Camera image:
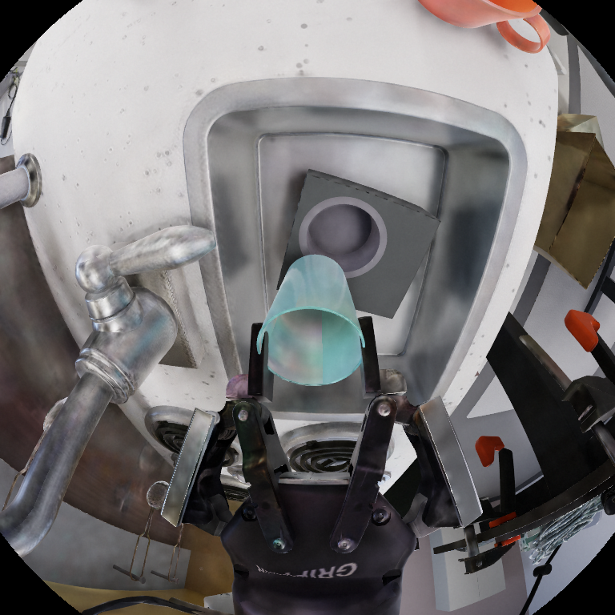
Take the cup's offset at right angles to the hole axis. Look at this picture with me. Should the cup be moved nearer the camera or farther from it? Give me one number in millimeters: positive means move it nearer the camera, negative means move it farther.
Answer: +25.0 mm
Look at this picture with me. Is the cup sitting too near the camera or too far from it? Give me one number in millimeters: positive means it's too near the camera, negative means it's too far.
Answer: -25.0 mm
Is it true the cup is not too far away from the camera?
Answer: No
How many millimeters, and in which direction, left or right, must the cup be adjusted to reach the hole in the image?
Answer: 19.7 mm, right
